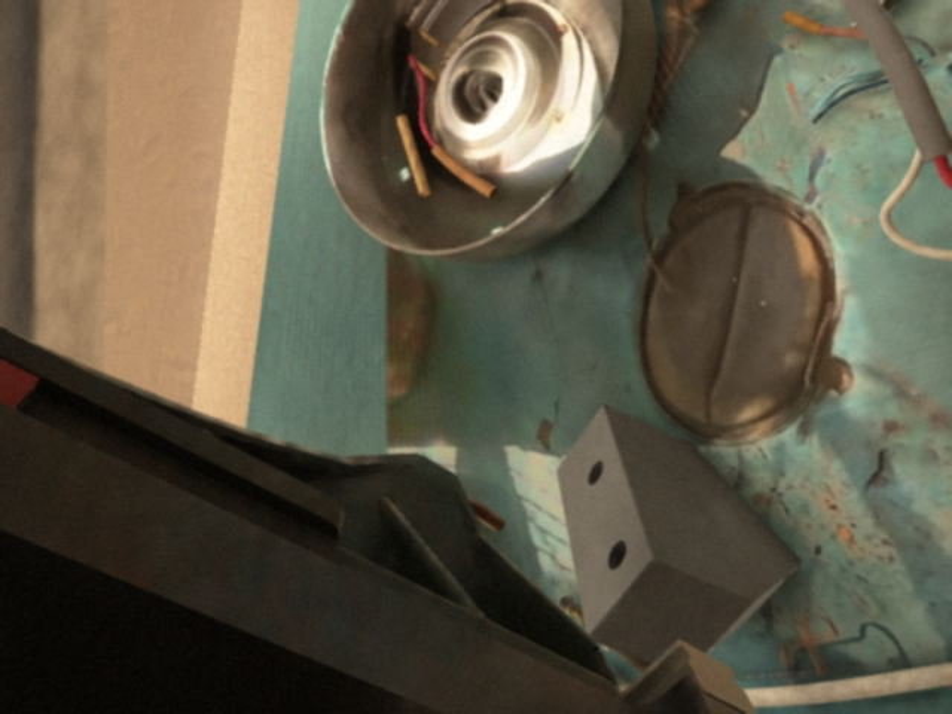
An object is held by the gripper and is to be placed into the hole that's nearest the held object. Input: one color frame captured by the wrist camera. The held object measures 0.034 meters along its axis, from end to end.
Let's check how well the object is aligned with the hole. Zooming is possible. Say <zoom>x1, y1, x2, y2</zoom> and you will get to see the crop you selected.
<zoom>440, 450, 670, 680</zoom>
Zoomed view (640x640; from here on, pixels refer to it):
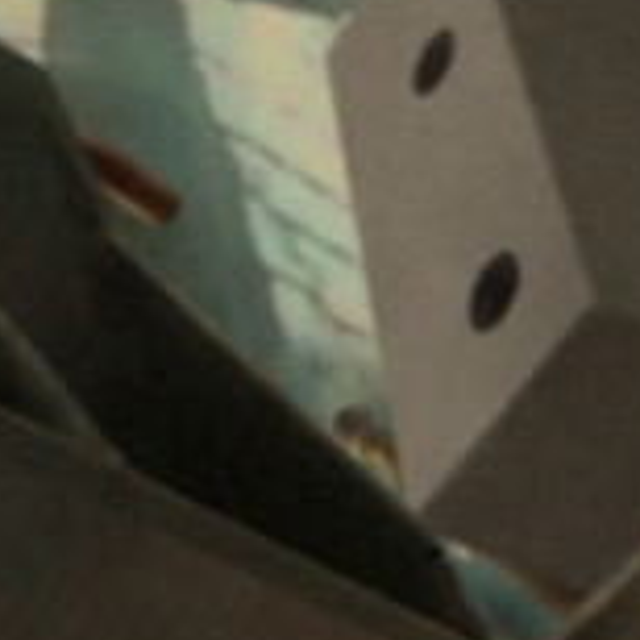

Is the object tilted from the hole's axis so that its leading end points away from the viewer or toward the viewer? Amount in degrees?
away, 14 degrees

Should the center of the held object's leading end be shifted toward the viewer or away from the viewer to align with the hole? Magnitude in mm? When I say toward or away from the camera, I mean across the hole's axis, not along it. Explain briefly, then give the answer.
Leading end at x=168, y=208, hole at x=493, y=292
Gap along the axis ≈ 28.3 mm
Pushed straight in, it lands at x=446, y=321
Its miss has a component of 34.7 px away from the viewer
Scale that way ≈ 5.59 px/mm
Offset = 34.7 / 5.59 = 6.2 mm
Answer: toward, 6.2 mm

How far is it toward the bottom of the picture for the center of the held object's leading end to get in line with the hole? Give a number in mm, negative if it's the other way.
-3.9

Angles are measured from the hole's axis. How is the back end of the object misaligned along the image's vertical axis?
Tilted up

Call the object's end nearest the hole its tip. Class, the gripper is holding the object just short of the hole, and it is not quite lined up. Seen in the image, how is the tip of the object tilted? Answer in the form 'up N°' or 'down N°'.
down 6°

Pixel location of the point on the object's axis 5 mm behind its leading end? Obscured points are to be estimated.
x=125, y=184

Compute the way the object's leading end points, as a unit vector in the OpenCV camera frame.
[0.75, 0.51, 0.42]
